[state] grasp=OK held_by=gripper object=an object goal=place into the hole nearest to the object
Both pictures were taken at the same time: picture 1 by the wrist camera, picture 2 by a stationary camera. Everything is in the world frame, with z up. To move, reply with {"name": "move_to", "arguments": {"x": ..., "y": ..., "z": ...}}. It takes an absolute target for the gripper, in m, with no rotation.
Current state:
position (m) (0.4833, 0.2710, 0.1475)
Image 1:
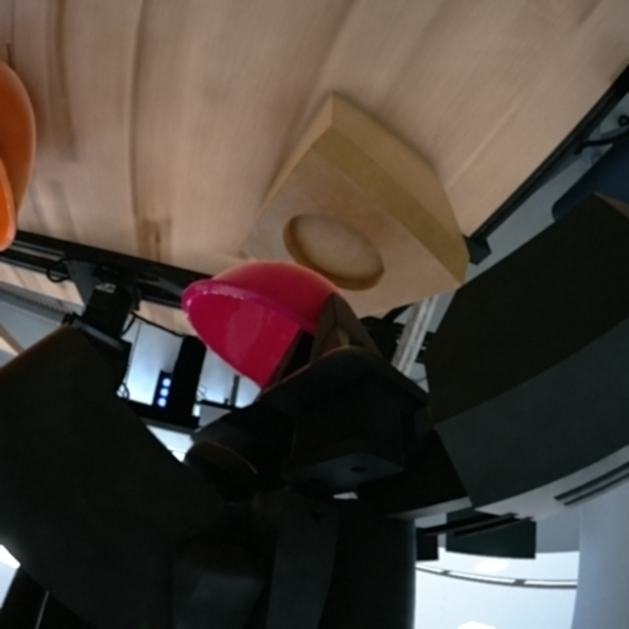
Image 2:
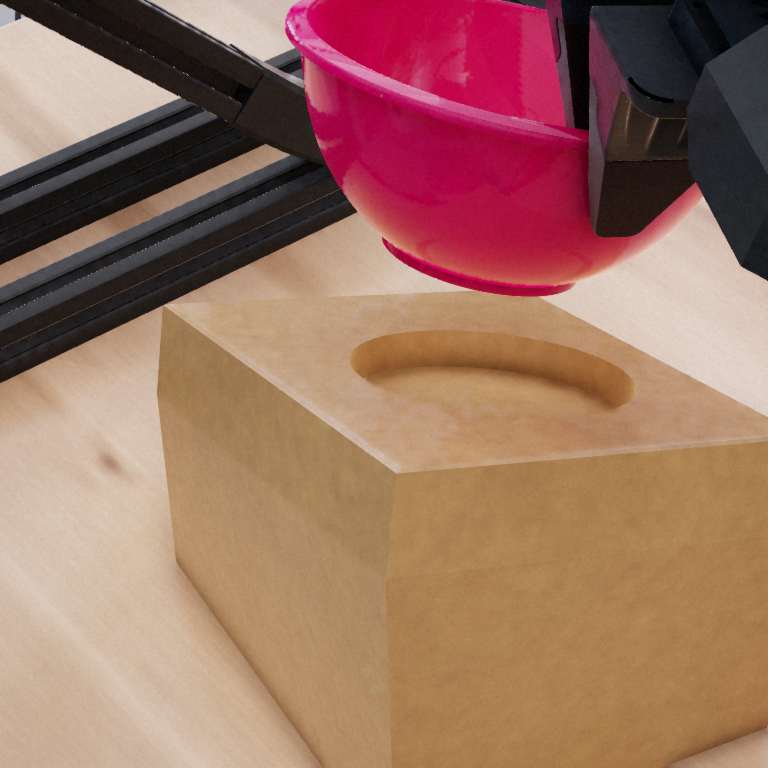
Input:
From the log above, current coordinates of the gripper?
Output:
(0.4833, 0.2710, 0.1475)
